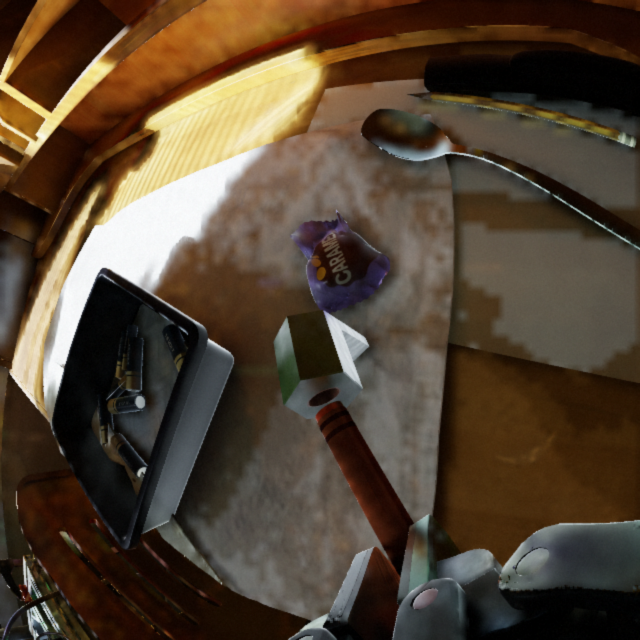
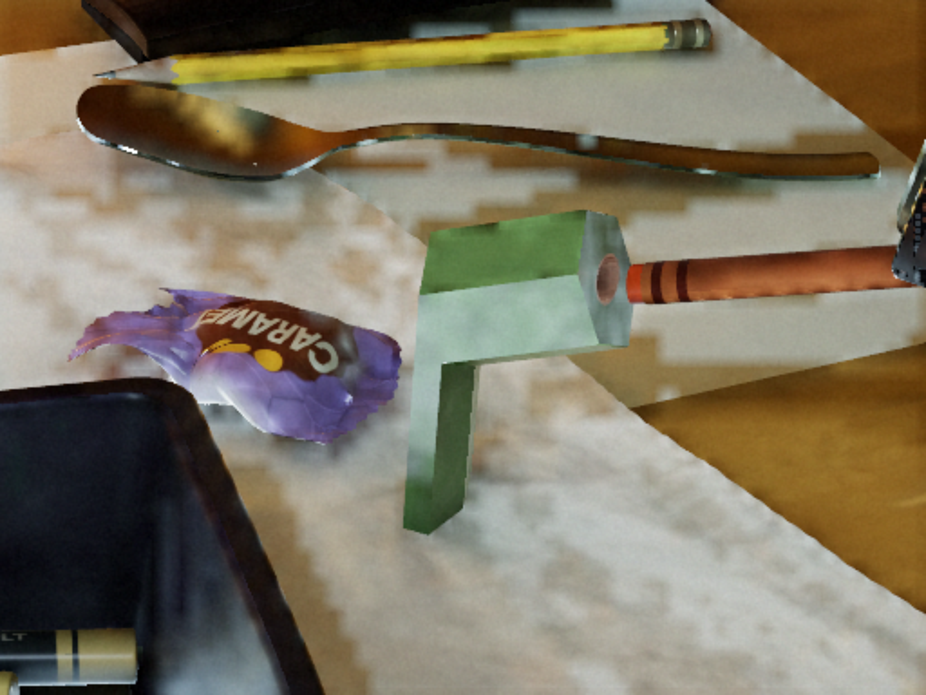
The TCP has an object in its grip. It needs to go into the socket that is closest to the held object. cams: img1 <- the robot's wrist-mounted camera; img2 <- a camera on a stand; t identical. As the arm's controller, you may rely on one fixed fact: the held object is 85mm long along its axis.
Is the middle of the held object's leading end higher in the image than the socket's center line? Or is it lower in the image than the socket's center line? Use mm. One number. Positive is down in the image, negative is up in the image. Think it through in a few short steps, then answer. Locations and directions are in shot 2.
Leading end at (630, 284), socket at (607, 279)
Gap along the axis ≈ 4.3 mm
Pushed straight in, it lands at (609, 287)
Its miss has a component of 8.4 px down in the image
Scale that way ≈ 5.14 px/mm
Offset = 8.4 / 5.14 = 1.6 mm
So: 1.6

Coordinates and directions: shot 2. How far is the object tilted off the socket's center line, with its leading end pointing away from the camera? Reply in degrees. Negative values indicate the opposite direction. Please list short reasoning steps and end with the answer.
If it were straight, the object would be seen about 68° from end-on
It's seen about 80° from end-on
Its tail end leans 80 - 68 = 12° farther from the camera, so its leading end points closer to the camera
So: -12
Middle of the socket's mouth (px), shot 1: (323, 397)
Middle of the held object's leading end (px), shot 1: (327, 409)
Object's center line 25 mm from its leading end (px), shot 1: (358, 466)
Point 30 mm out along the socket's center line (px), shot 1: (343, 470)
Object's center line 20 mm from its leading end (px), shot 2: (732, 277)
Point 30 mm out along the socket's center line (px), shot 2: (753, 259)
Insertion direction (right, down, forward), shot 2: [-0.89, 0.11, 0.43]
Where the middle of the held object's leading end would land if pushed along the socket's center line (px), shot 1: (325, 399)

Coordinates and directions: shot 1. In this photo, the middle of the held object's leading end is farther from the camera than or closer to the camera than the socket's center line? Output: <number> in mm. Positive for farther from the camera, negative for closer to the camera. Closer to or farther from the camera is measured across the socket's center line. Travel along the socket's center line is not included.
1.6

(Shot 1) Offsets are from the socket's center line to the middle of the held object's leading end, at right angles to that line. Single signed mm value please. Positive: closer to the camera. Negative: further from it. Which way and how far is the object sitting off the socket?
-1.6
